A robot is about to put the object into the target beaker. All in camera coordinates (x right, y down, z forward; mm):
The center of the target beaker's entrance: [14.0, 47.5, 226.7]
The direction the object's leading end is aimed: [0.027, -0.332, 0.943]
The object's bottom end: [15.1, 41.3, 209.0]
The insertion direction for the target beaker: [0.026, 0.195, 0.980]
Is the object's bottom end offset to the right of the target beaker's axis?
Yes
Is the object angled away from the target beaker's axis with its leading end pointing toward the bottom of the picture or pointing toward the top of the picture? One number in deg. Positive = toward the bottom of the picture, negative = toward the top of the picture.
-31
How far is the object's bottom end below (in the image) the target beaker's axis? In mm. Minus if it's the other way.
-2.6
